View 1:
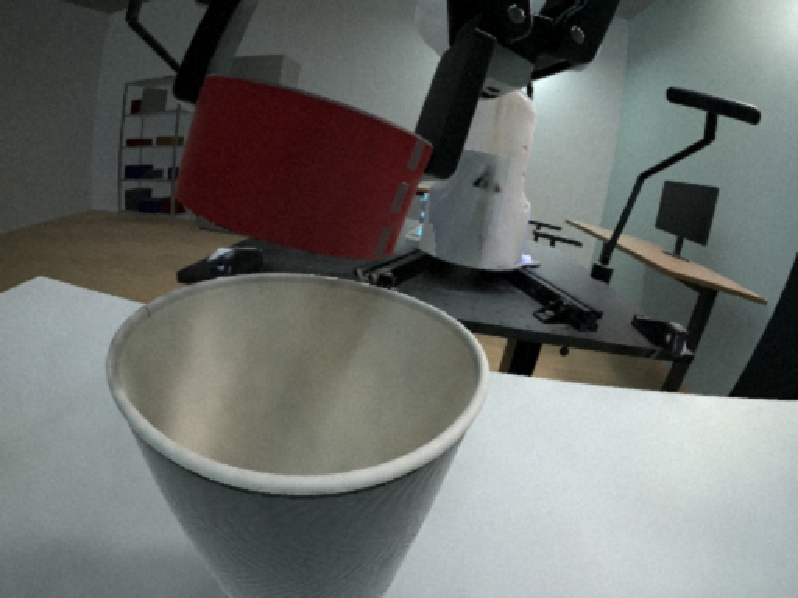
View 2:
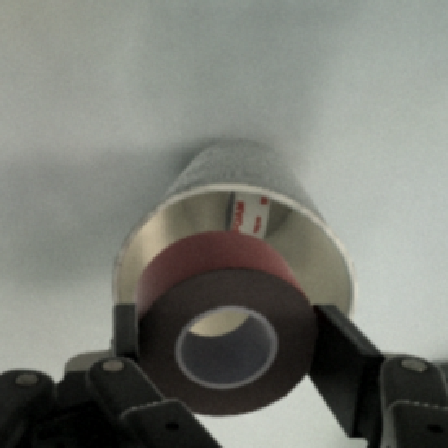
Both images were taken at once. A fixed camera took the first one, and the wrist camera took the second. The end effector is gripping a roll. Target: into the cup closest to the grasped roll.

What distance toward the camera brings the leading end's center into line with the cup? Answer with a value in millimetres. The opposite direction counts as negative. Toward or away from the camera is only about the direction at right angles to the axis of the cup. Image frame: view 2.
-10
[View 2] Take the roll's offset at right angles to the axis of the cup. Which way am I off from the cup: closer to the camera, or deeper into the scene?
Closer to the camera.
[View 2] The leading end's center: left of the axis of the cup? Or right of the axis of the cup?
Left
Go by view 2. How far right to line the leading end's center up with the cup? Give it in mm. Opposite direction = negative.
4
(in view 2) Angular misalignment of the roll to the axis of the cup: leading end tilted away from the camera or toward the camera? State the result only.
Toward
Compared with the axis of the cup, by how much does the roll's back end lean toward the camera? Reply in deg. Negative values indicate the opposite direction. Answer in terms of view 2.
-3
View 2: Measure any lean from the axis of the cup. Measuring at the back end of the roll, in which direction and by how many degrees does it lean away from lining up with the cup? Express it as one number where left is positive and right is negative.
-12°
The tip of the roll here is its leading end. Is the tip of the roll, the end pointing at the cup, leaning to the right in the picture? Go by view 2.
No
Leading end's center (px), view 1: (286, 213)
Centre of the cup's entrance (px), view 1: (298, 336)
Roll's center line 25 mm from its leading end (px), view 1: (321, 109)
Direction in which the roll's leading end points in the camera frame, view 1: [-0.35, 0.88, 0.33]
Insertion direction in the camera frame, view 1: [-0.14, 0.93, 0.35]
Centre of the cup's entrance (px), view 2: (227, 297)
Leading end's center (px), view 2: (213, 304)
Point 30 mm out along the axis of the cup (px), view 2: (223, 338)
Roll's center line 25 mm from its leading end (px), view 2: (226, 348)
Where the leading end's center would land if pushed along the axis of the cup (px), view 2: (218, 271)
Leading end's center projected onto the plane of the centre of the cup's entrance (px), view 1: (281, 316)
